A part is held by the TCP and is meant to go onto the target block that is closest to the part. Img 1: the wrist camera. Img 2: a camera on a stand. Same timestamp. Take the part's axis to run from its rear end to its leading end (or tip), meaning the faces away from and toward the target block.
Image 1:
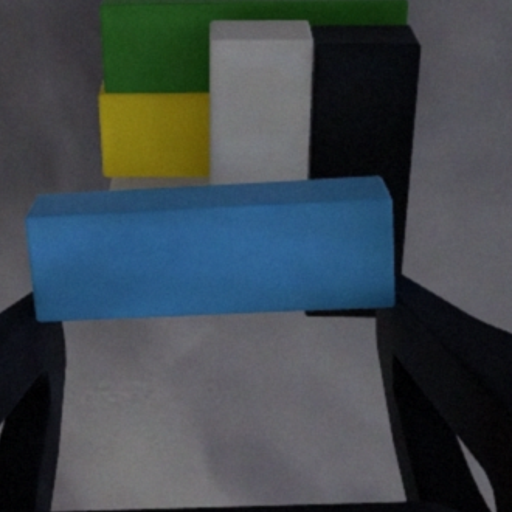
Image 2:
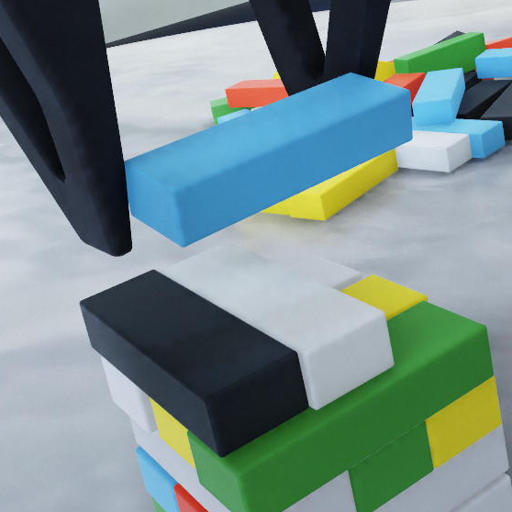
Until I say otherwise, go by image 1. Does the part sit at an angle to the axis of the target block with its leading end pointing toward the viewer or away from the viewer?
Away
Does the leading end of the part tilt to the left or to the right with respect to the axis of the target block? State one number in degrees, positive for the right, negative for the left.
1
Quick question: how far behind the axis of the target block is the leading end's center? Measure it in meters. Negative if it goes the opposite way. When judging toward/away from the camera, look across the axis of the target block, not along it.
0.0019
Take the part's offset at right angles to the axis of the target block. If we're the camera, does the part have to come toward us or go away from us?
toward us
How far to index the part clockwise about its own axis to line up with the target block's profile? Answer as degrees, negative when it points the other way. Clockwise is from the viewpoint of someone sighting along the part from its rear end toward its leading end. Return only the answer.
3
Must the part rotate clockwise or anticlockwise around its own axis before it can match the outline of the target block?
Clockwise
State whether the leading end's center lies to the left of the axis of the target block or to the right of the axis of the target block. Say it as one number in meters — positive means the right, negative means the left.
0.0101
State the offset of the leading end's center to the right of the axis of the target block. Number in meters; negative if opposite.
0.0101
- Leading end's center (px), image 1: (209, 235)
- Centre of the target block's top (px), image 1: (155, 136)
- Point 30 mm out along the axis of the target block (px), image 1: (143, 223)
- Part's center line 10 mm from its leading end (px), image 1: (208, 262)
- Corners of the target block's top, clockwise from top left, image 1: (96, 94), (211, 92), (213, 178), (102, 179)
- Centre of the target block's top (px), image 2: (360, 303)
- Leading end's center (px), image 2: (279, 176)
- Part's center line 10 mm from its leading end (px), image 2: (273, 124)
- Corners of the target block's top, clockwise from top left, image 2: (292, 313), (372, 272), (429, 294), (347, 340)
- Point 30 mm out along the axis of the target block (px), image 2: (331, 153)
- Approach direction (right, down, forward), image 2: [0.19, 0.94, 0.27]
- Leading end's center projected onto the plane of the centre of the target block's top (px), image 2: (310, 321)
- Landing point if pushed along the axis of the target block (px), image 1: (211, 151)
